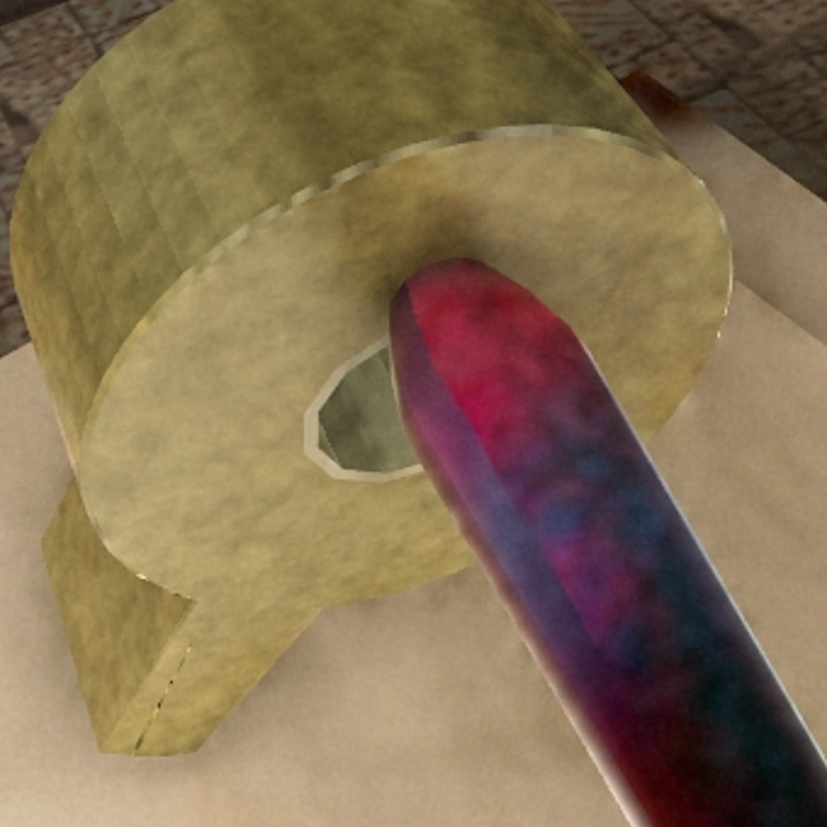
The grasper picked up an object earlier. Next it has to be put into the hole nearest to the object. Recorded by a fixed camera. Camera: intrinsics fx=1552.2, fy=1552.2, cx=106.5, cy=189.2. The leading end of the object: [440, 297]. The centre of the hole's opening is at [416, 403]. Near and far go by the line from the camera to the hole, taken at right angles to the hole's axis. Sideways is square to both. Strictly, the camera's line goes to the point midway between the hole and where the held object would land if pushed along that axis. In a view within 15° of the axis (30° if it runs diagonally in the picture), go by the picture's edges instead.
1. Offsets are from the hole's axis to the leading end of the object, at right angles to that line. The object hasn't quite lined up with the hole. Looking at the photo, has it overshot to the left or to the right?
It has overshot to the right.

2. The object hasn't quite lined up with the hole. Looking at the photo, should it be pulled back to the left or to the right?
It should be pulled back to the left.
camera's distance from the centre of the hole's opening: 15.2 cm
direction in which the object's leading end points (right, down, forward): [-0.26, -0.65, 0.71]

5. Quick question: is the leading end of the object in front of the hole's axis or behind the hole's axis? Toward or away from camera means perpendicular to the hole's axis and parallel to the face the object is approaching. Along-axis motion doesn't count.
in front
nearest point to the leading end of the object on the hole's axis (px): [420, 411]
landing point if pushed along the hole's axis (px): [435, 289]
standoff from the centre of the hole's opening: 1 mm
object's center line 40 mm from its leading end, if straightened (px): [679, 693]
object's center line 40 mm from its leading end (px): [675, 699]

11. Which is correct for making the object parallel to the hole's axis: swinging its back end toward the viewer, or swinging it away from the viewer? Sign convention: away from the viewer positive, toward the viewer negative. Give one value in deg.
-0.7
